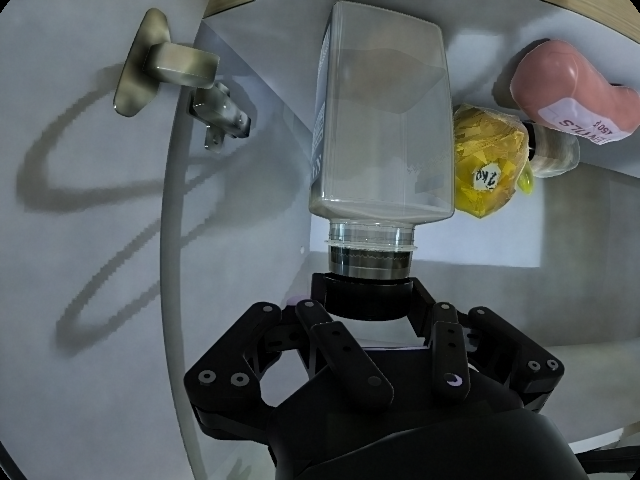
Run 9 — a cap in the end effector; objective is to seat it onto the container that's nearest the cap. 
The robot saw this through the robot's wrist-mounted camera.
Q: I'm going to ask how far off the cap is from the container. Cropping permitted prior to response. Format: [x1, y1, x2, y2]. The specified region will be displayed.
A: [300, 220, 440, 360]
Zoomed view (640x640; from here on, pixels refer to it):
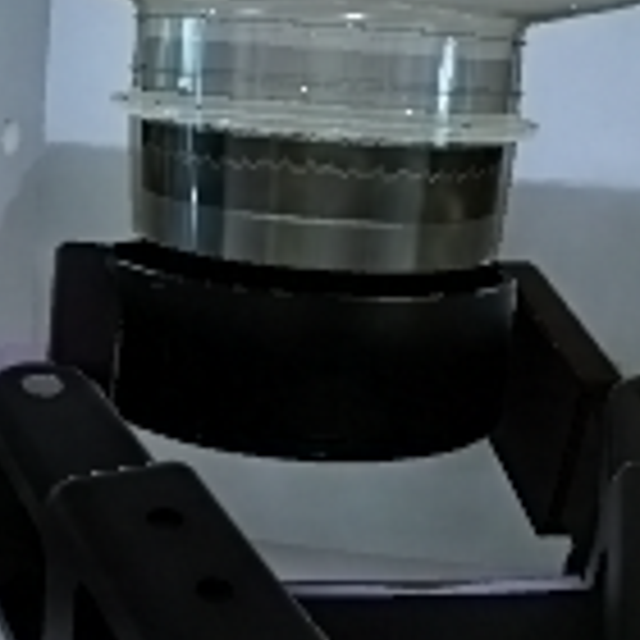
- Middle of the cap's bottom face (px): (309, 261)
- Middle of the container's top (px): (314, 238)
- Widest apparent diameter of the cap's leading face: 415 px
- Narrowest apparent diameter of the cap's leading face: 60 px
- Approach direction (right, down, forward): [0.06, -1.00, -0.04]
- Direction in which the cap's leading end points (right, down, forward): [0.06, -1.00, -0.01]
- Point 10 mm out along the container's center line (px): (308, 312)
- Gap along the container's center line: 3.1 mm
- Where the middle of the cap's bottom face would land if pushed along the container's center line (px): (311, 238)
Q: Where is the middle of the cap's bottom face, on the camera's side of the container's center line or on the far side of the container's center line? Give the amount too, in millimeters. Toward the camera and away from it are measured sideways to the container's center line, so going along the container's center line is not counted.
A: Can't tell exactly from this view: probably between 7.0 mm to the camera's side and 11.0 mm to the far side. A closer look or another angle would help.
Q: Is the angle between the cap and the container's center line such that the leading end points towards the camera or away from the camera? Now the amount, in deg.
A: Away, 1 degree
